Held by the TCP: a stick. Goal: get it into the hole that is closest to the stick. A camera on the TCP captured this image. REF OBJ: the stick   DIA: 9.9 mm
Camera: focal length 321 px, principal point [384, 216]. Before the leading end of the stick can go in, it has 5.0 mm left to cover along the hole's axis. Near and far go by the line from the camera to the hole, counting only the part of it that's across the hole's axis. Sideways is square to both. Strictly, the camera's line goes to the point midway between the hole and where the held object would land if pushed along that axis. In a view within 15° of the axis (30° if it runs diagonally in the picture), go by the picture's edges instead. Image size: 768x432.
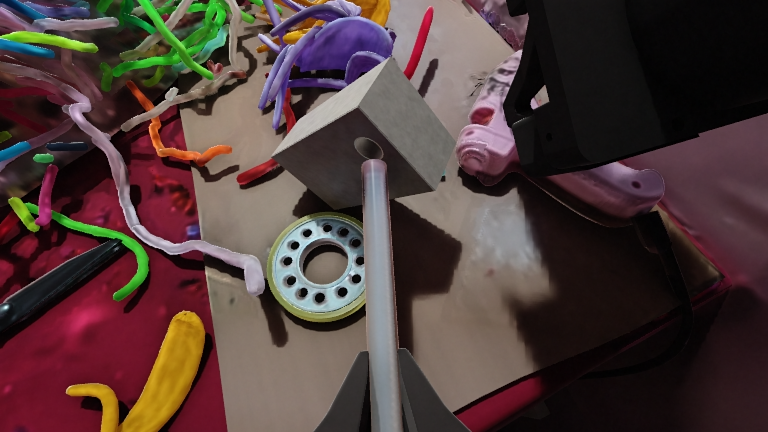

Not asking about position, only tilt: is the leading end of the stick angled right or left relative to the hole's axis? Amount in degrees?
27° left
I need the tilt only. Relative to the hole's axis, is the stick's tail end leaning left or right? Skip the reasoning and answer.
Right
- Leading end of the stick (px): [374, 166]
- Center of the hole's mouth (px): [368, 149]
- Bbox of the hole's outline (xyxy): [355, 138, 382, 159]
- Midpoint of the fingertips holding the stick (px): [383, 364]
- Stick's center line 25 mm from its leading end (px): [376, 224]
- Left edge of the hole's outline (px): [355, 141]
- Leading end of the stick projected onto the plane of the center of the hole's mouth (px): [379, 156]
